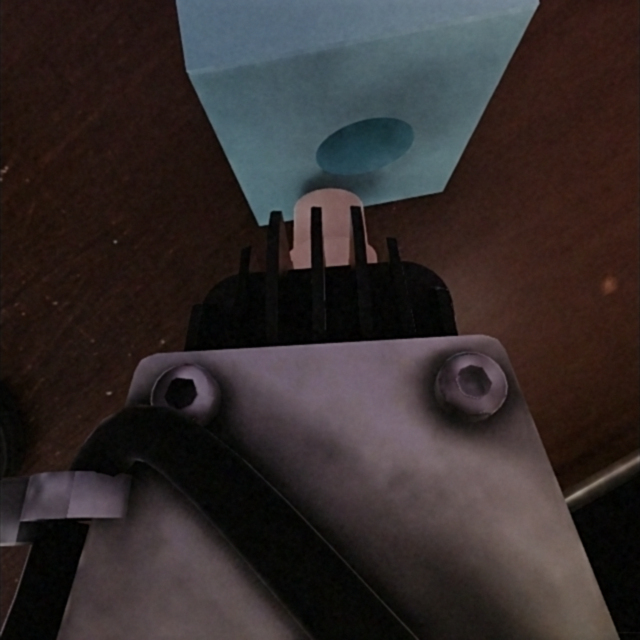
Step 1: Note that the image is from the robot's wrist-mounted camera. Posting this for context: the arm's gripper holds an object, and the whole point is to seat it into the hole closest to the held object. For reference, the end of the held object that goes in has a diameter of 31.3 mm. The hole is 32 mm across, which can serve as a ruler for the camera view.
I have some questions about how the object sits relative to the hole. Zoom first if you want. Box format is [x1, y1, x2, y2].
[140, 50, 430, 340]
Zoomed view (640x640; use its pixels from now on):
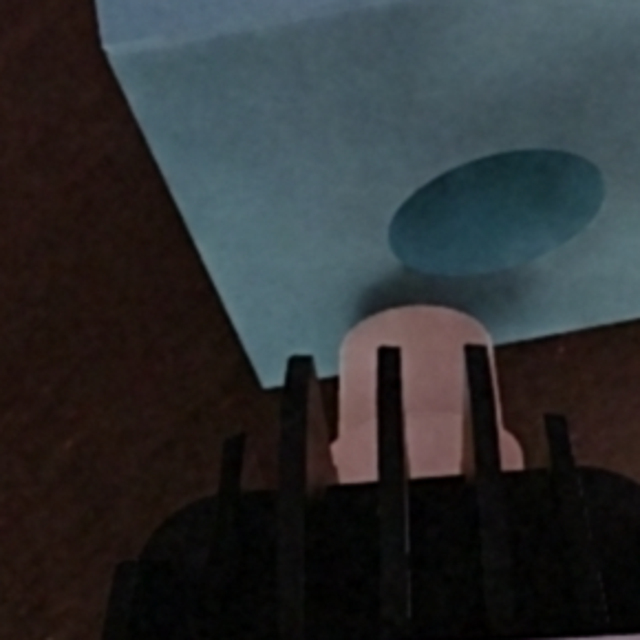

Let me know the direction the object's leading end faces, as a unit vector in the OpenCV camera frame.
[-0.04, -0.95, 0.31]

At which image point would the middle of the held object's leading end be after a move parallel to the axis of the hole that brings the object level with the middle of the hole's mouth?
[405, 296]

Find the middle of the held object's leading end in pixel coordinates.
[415, 346]

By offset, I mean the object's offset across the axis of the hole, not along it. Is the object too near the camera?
No

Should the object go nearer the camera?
Yes

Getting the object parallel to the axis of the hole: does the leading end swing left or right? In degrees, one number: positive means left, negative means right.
6

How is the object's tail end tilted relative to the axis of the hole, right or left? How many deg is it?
left, 6 degrees

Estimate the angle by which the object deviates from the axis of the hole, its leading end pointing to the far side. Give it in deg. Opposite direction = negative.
10

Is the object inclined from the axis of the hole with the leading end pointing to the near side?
no

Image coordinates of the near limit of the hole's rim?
[489, 155]

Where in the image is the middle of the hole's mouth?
[496, 218]

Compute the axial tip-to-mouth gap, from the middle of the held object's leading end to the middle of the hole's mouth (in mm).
8.9 mm

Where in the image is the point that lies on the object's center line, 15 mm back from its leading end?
[420, 429]

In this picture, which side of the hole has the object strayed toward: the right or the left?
It has strayed toward the left.

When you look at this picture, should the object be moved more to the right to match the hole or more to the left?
right

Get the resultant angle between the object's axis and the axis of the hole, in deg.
11 degrees
